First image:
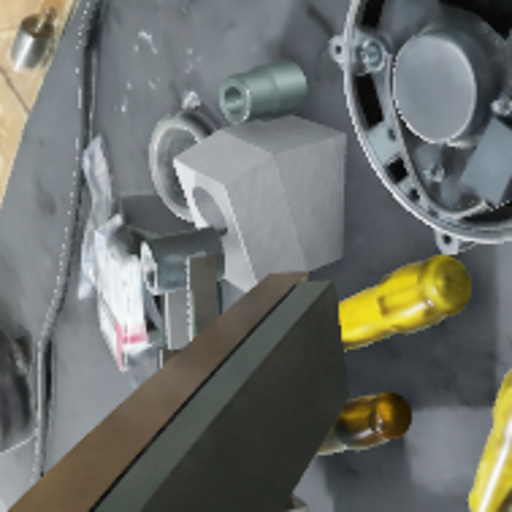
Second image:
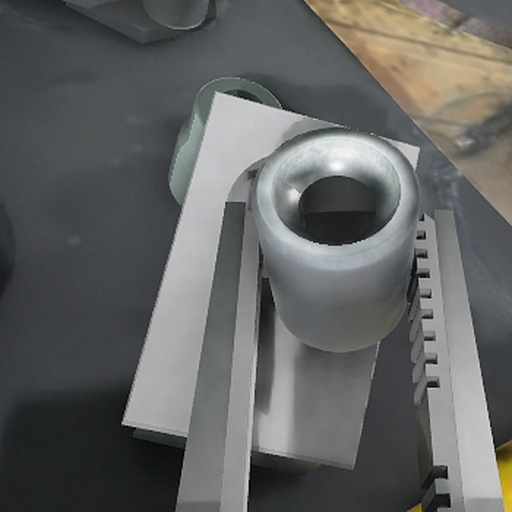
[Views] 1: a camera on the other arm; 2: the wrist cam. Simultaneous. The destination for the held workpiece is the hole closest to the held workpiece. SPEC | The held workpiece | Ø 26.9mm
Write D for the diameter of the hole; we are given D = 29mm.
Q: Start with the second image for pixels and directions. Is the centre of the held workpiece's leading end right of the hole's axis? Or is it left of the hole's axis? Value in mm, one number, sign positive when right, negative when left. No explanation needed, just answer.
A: +9
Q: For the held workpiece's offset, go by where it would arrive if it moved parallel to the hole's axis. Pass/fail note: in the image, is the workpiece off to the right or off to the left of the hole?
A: Off to the right
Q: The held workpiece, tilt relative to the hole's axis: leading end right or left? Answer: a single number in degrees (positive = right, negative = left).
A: +9
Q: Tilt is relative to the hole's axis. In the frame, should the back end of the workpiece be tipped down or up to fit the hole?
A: down
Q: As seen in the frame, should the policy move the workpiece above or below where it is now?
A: Above
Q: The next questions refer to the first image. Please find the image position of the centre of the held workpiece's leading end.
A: (215, 252)
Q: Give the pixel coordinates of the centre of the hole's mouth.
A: (209, 211)
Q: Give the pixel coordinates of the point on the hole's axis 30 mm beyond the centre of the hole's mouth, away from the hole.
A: (160, 244)
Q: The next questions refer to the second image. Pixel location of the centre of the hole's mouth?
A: (293, 217)
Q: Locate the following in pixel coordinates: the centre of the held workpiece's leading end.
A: (341, 289)
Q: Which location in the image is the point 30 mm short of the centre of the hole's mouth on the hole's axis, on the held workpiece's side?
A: (307, 178)
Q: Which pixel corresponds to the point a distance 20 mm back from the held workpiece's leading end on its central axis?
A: (338, 237)
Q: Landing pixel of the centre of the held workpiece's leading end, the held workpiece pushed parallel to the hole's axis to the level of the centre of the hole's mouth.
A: (334, 294)
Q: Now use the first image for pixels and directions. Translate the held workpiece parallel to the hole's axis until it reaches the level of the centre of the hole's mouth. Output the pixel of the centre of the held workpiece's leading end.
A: (231, 242)
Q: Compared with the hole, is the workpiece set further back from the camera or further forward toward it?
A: Further forward
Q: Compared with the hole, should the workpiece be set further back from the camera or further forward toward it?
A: Further back
